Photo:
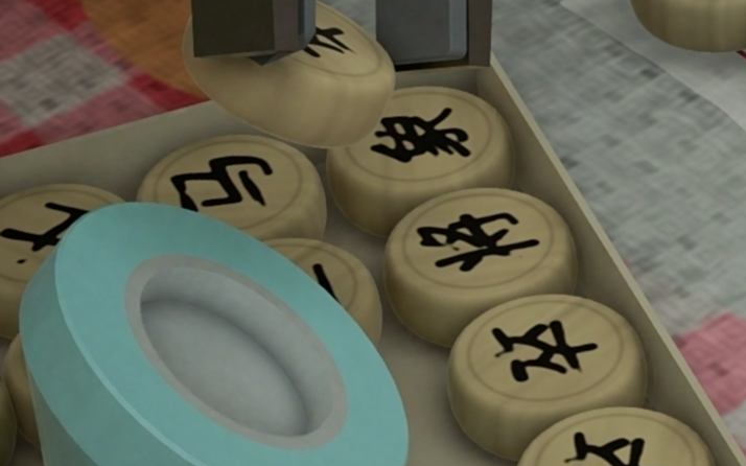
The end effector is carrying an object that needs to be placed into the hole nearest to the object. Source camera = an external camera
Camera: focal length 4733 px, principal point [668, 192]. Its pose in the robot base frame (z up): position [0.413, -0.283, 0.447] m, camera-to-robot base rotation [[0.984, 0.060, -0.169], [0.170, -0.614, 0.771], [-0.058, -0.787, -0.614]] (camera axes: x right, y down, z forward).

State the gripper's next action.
Swing the object's back end 11.0° right and 6.7° closer to the camera, pivoting on its leading end. Shift the object 17.2 mm right and 11.0 mm closer to the camera. Then push it straight in.

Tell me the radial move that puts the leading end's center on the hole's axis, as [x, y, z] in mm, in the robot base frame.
[13.1, -14.0, -7.1]

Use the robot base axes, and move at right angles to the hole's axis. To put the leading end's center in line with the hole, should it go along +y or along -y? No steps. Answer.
-y
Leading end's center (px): [271, 99]
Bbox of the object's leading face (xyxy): [178, 44, 363, 155]
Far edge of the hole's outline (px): [272, 303]
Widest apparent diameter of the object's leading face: 203 px
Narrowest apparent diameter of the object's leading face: 75 px
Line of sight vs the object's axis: 68.1°
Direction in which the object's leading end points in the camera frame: [-0.43, 0.83, 0.35]
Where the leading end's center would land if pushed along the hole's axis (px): [162, 239]
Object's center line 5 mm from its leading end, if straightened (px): [291, 73]
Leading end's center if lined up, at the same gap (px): [348, 210]
